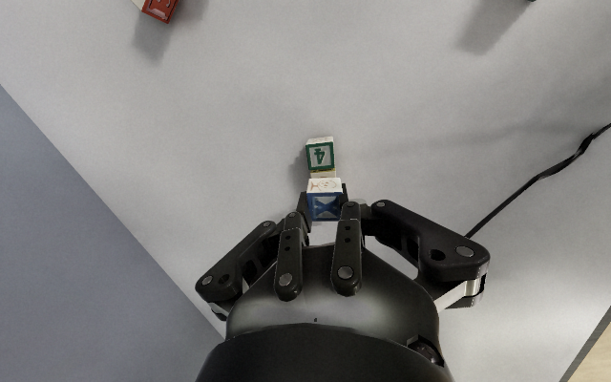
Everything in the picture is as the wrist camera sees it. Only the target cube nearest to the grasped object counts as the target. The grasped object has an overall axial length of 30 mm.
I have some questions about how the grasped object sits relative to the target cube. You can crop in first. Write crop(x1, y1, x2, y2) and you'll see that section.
crop(280, 120, 380, 220)
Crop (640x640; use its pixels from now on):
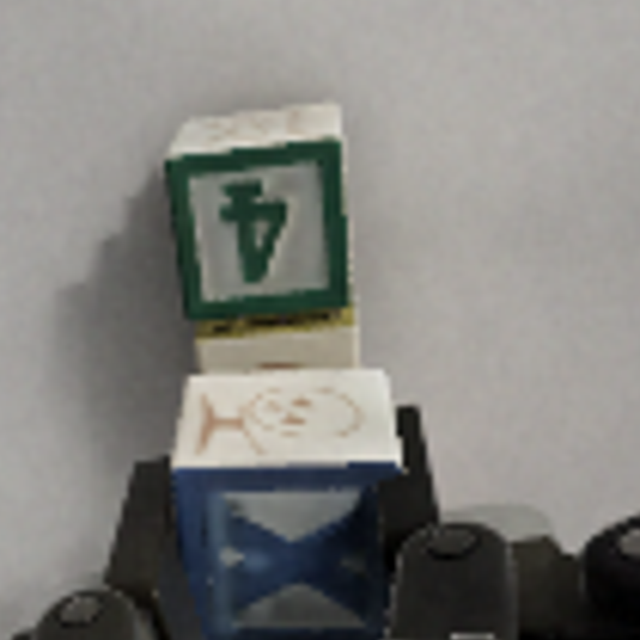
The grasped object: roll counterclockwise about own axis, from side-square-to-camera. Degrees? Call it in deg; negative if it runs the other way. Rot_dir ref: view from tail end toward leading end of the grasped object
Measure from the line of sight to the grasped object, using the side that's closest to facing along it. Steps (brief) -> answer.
Across its leading end, its midline runs from (193, 458) to (385, 454)
Square to the camera, that would run from (192, 455) to (385, 457)
So it's rolled about 2° counterclockwise
=> 2
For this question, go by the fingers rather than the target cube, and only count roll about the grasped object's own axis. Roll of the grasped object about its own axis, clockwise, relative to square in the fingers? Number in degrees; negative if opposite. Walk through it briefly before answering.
Across its leading end, its midline runs from (193, 458) to (385, 454)
Square in the fingers, that would run from (196, 475) to (383, 437)
So it's rolled about 11° clockwise
=> 11
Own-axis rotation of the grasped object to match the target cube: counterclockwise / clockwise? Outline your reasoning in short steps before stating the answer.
Across its leading end, its midline runs from (193, 458) to (385, 454)
Matched to the target cube, that would run from (193, 465) to (385, 447)
So it's rolled about 4° clockwise
=> counterclockwise
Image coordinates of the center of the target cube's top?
(278, 372)
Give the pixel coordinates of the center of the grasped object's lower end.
(288, 456)
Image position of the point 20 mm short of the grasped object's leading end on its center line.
(287, 522)
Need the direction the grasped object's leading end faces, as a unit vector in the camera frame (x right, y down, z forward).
[0.10, -0.46, 0.88]
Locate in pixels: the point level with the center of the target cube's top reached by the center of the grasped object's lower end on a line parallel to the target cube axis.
(291, 373)
